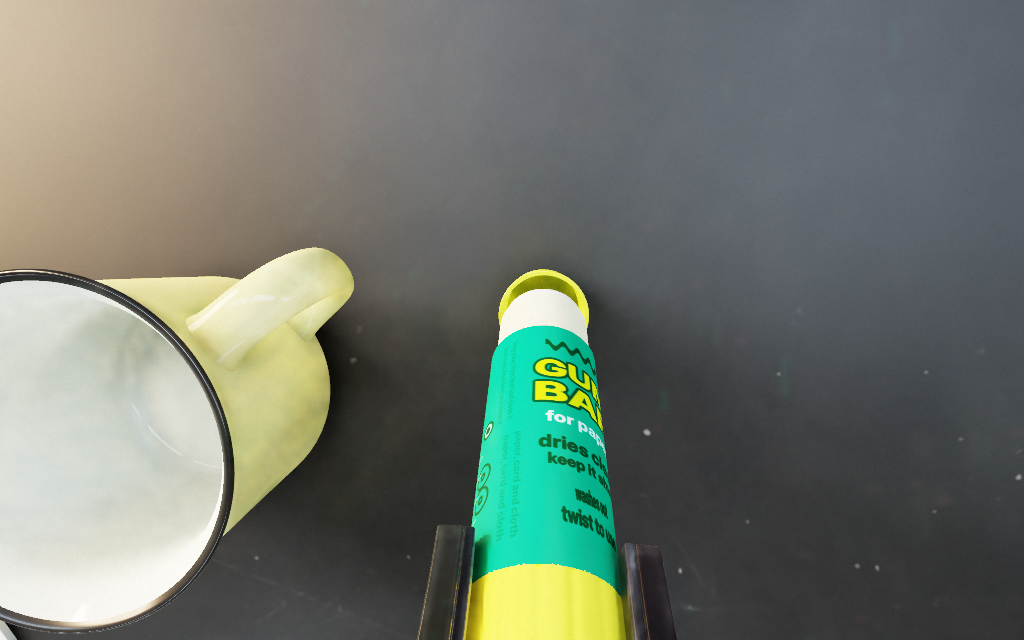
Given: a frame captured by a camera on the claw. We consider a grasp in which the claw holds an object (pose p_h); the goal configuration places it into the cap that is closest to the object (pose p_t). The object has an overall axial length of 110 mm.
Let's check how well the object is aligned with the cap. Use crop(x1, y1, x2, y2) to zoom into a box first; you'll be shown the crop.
crop(160, 30, 770, 640)
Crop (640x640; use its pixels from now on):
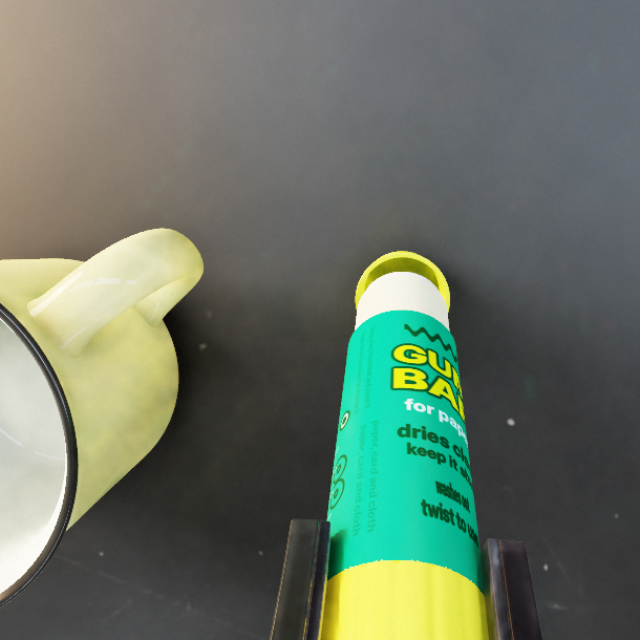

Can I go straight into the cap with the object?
No. Tilt the object's tail end 28 deg toward the top of the picture, pivoting on its leading end. Then slide it straight in.
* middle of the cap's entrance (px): (402, 300)
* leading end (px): (402, 305)
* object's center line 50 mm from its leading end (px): (401, 424)
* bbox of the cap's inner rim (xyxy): [360, 257, 445, 342]
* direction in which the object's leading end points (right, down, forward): [0.05, -0.57, 0.82]
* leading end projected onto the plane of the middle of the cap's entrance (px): (401, 301)
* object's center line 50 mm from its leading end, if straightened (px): (403, 330)
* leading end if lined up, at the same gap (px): (402, 303)
